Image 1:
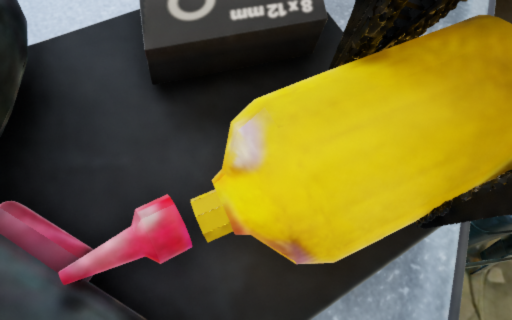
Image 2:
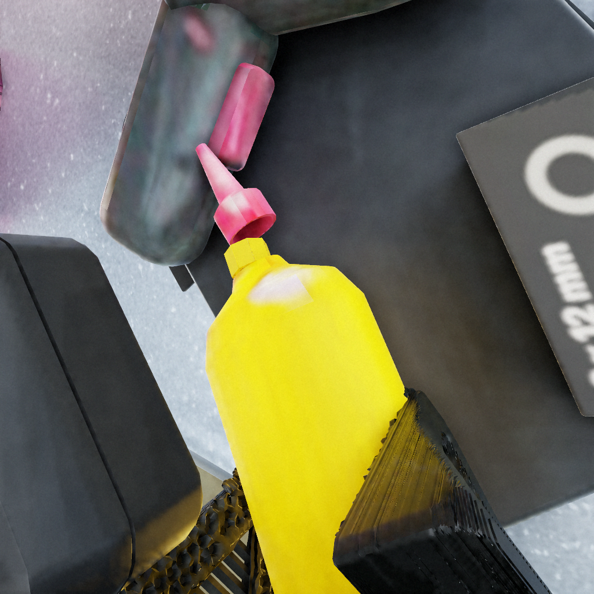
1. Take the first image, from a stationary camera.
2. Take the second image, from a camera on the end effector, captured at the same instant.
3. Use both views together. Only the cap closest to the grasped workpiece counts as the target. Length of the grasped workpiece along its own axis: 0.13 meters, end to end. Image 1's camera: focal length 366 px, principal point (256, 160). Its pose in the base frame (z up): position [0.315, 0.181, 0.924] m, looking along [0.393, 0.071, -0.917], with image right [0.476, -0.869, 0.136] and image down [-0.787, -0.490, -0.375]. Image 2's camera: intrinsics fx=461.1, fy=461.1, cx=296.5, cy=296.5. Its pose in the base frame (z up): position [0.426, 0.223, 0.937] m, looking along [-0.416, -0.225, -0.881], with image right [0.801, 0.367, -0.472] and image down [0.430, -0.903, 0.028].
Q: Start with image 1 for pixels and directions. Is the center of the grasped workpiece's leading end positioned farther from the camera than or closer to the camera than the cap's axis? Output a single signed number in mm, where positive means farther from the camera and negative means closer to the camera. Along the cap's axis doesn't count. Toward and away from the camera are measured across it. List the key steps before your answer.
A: Image 1: leading end at (199, 220), cap at (178, 221)
Image 2: leading end at (245, 249), cap at (252, 230)
Let g be the gap along the axis, d the offset away from image 1's camera, and s the offset downward in image 1
s ≈ 2.7 mm
In image 1 it looks 6.0 mm out along the axis: 0.99 g - 0.12 d = 6.0
In image 2 it looks -5.6 mm across the axis (right is positive): 0.61 d - 0.79 s = -5.6
Solving: g = 5.4 mm, d = -5.7 mm
So: -5.7
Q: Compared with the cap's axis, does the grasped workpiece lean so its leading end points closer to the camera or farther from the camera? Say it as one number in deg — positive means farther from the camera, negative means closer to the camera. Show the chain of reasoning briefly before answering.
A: Leading end at (199, 220)
50 mm back along its center line: (334, 161)
If it were straight, that would be at (319, 163)
The difference has a component of 17.7 px closer to the camera
At about 1.45 px/mm, that's 17.7 / 1.45 = 12.2 mm
Its tail end leans asin(12.2 / 50) = 14° that way, so its leading end points farther from the camera
So: 14
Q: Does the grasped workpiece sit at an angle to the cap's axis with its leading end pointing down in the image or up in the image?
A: Up
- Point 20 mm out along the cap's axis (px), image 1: (230, 197)
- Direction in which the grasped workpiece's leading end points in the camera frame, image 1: [-0.91, 0.38, -0.13]
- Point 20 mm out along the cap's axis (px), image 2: (281, 277)
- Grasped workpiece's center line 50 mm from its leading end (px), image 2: (294, 385)
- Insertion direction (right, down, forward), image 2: [-0.52, -0.84, 0.16]
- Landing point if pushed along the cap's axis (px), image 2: (237, 236)
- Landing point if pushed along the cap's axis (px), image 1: (184, 227)
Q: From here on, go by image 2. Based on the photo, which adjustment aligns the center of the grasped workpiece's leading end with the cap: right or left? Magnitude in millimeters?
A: Right, 5.6 mm
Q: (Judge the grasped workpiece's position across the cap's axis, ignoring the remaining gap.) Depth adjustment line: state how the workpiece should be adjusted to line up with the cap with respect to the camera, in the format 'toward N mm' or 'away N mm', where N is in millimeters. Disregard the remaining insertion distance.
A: away 2.7 mm
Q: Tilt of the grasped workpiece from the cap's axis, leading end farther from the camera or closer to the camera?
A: Farther
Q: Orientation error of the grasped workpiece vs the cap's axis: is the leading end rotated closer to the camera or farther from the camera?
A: Farther
